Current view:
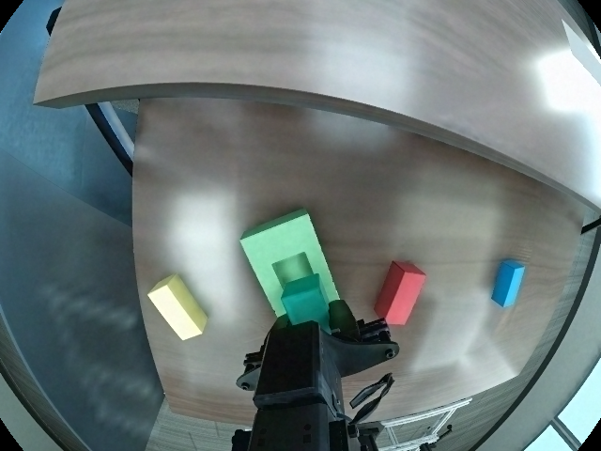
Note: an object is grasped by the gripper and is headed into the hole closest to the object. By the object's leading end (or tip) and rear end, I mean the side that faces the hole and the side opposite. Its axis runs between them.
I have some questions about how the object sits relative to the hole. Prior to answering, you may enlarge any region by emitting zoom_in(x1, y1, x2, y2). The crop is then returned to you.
zoom_in(240, 240, 370, 370)
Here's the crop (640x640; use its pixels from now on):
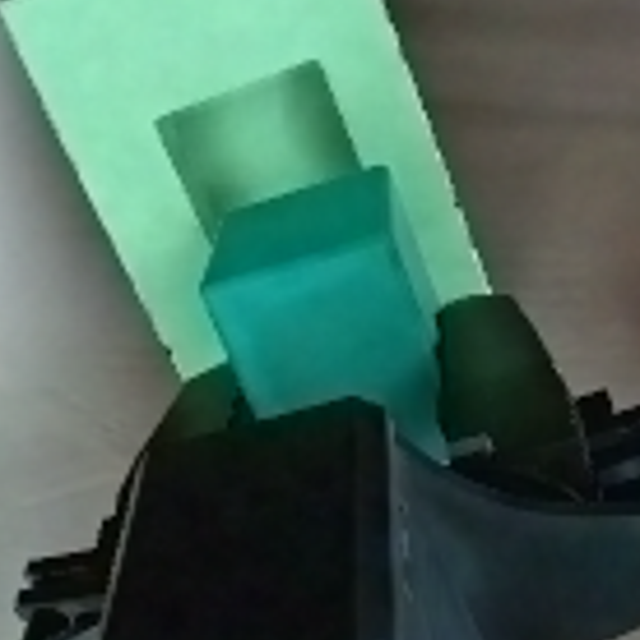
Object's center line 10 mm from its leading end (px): (362, 368)
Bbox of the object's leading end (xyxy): [219, 158, 495, 493]
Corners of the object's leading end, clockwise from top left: (219, 211), (387, 158), (495, 451), (340, 493)
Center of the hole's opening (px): (298, 236)
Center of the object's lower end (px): (363, 339)
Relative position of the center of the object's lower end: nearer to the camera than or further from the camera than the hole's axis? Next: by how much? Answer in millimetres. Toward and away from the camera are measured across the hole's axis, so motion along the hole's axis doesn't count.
13 mm further
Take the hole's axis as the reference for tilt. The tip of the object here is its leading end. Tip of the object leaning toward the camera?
No
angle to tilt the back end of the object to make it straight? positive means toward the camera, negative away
-5.9°
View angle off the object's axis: 29.1°
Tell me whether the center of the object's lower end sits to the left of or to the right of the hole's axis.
Right
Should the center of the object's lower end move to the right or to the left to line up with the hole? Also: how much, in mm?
7 mm left
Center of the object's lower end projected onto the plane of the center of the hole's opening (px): (350, 290)
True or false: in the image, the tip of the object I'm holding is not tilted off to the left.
True
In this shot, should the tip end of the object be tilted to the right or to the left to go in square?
It should be tilted to the left.
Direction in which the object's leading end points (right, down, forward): [0.06, -0.17, 0.98]
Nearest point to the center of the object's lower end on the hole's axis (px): (307, 283)
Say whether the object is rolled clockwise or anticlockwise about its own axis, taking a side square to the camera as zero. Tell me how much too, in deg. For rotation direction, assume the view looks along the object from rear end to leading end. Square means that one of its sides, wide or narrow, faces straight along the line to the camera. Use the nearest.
19.8° anticlockwise
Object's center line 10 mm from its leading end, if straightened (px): (371, 372)
